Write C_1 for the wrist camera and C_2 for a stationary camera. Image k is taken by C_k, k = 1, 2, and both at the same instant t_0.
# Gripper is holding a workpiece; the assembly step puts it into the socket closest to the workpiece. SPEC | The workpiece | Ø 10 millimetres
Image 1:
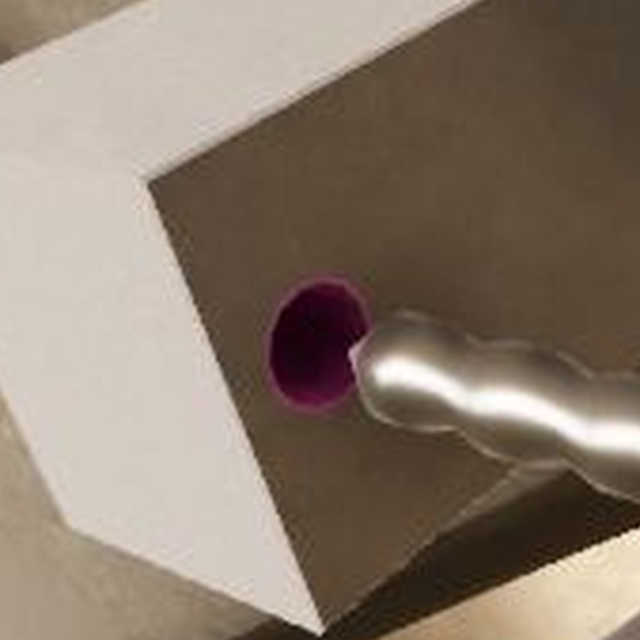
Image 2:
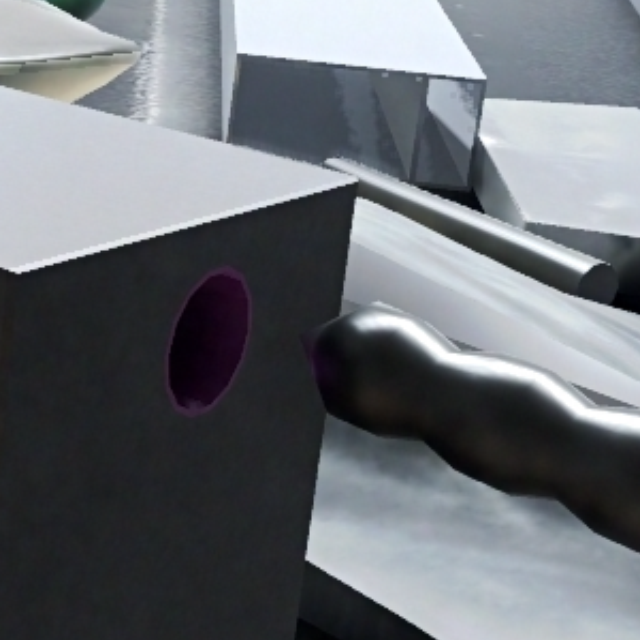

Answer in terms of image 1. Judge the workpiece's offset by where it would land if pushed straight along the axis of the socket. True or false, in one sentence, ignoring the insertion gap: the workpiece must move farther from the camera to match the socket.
True, it must move farther from the camera.
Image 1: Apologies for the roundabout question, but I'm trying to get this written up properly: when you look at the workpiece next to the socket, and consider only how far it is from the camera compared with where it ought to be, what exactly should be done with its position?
Move it farther from the camera
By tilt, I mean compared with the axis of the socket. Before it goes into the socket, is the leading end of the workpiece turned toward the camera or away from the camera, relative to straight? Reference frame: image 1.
toward
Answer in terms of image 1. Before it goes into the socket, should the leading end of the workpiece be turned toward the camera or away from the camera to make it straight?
away
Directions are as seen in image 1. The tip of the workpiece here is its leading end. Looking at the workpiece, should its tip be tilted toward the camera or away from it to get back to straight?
away
